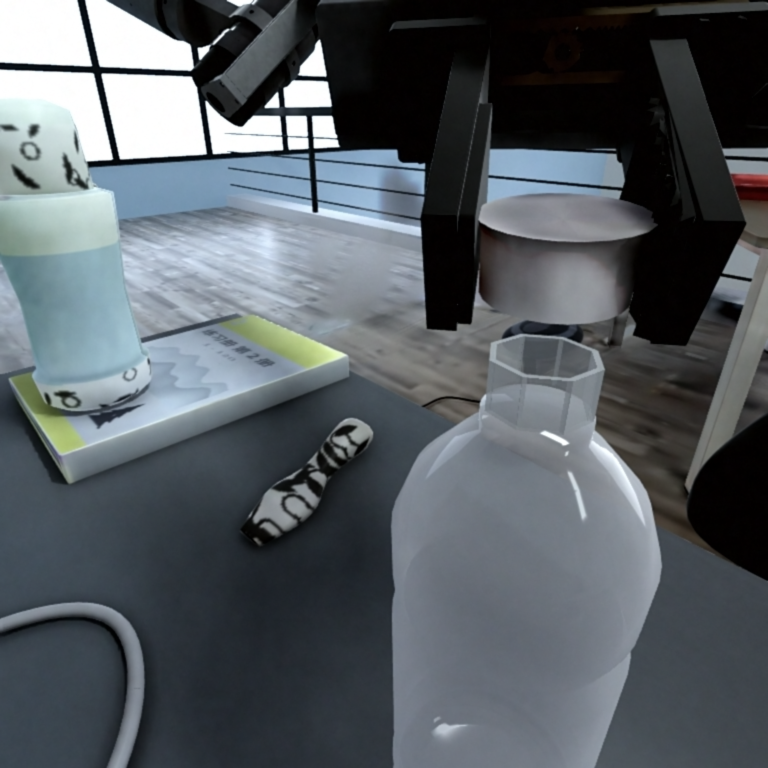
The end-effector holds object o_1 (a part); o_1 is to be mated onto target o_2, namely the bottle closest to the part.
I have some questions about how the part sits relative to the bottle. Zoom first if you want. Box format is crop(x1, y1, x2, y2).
crop(410, 120, 710, 420)
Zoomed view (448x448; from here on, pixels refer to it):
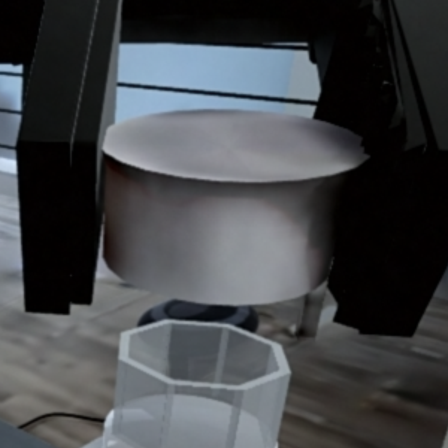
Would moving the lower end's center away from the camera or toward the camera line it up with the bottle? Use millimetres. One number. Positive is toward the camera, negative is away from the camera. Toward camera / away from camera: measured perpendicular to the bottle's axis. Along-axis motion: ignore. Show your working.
Lower end at x=212, y=256, bottle at x=201, y=351
Gap along the axis ≈ 15.0 mm
Pushed straight on, it lands at x=198, y=351
Its miss has a component of 0.3 px away from the camera
Scale that way ≈ 2.59 px/mm
Offset = 0.3 / 2.59 = 0.1 mm
Answer: 0.1
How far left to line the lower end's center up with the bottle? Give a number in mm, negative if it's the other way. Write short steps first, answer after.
Lower end at x=212, y=256, bottle at x=201, y=351
Gap along the axis ≈ 15.0 mm
Pushed straight on, it lands at x=198, y=351
Its miss has a component of 2.6 px left
Scale that way ≈ 6.8 px/mm
Offset = 2.6 / 6.8 = 0.4 mm
Answer: -0.4
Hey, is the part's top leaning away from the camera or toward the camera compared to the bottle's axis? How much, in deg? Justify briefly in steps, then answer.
If it were straight, the part would be seen about 73° from end-on
It's seen about 67° from end-on
Its top leans 73 - 67 = 6° toward the camera, so its lower end points away from the camera
Answer: 6° toward
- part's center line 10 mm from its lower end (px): x=222, y=188
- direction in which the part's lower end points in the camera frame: [0.04, 0.84, 0.54]
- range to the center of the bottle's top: 12.6 cm
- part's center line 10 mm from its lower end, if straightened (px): x=222, y=186
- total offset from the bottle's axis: 0.4 mm
